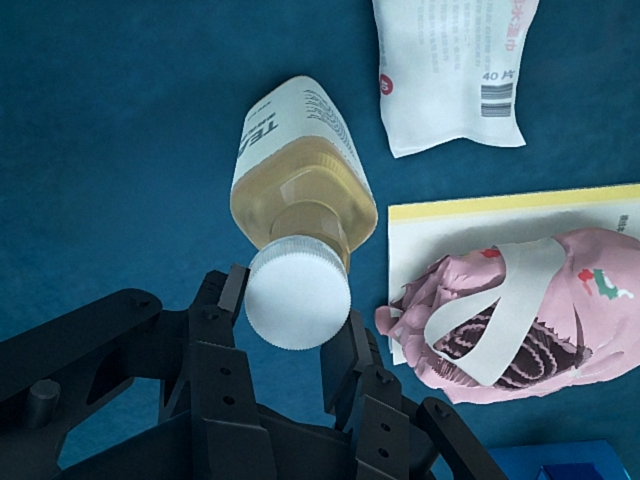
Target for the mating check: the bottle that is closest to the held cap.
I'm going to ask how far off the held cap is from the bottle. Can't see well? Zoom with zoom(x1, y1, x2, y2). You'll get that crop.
zoom(180, 170, 380, 370)
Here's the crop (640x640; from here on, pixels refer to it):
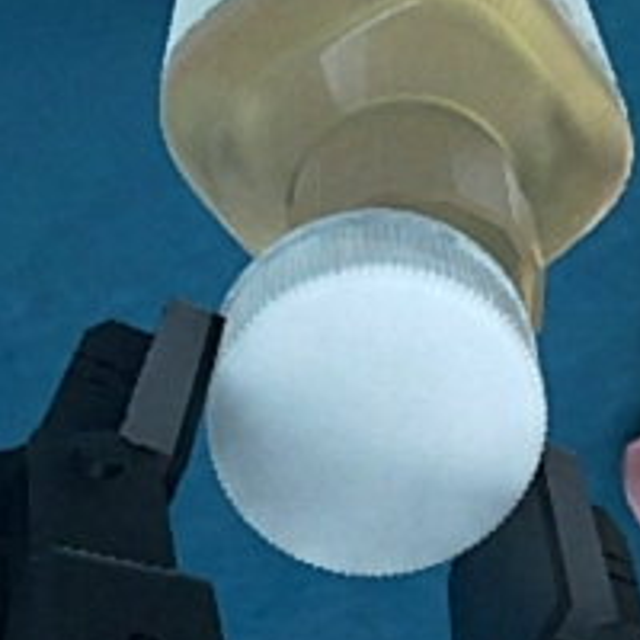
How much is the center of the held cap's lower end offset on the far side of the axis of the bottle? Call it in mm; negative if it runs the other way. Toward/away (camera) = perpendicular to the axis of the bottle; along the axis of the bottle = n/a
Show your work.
Leading end at (373, 364), bottle at (415, 303)
Gap along the axis ≈ 10.7 mm
Pushed straight on, it lands at (371, 312)
Its miss has a component of 6.8 px away from the camera
Scale that way ≈ 6.75 px/mm
Offset = 6.8 / 6.75 = 1.0 mm
Final answer: 1.0
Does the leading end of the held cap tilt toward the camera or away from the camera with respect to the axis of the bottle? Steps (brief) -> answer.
Leading end at (373, 364)
10 mm back along its center line: (375, 397)
If it were straight, that would be at (376, 418)
The difference has a component of 18.8 px toward the camera
At about 7.14 px/mm, that's 18.8 / 7.14 = 2.6 mm
Its back end leans asin(2.6 / 10) = 15° that way, so its leading end points away from the camera
Final answer: away
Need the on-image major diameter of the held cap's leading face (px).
325 px
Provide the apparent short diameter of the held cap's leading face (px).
302 px
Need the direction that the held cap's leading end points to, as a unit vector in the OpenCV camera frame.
[-0.06, -0.28, 0.96]
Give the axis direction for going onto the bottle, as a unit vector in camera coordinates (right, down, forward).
[-0.06, -0.52, 0.85]
